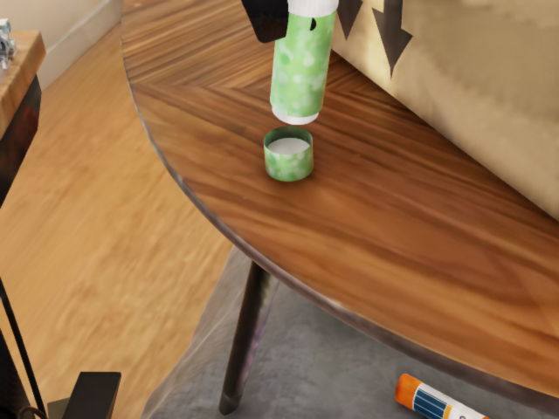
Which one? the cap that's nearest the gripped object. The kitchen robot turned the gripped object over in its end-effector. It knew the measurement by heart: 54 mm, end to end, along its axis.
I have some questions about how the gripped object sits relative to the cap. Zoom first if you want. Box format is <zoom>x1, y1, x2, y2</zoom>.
<zoom>130, 0, 450, 320</zoom>
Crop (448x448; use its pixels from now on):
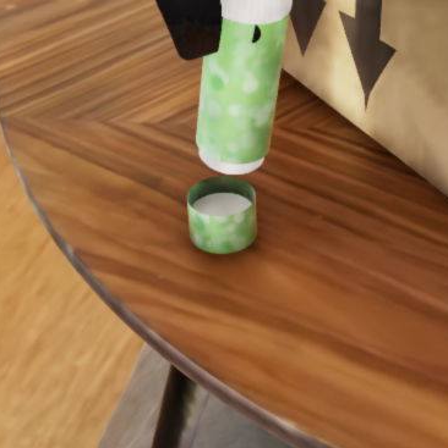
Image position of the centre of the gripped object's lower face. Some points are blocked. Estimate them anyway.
[231, 157]
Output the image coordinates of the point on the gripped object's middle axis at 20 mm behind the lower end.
[238, 89]
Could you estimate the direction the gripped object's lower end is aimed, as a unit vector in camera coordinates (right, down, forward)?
[-0.08, 0.73, 0.68]
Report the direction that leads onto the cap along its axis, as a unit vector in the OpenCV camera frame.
[0.05, 0.75, 0.66]
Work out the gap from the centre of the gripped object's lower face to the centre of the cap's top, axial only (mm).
22.2
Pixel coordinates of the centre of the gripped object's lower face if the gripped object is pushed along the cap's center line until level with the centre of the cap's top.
[234, 227]
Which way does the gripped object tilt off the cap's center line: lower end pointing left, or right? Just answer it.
Left
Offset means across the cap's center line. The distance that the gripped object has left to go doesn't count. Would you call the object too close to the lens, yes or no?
Yes
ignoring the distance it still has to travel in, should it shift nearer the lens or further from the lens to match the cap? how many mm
further from the lens, 7.9 mm
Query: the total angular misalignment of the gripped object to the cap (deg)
8
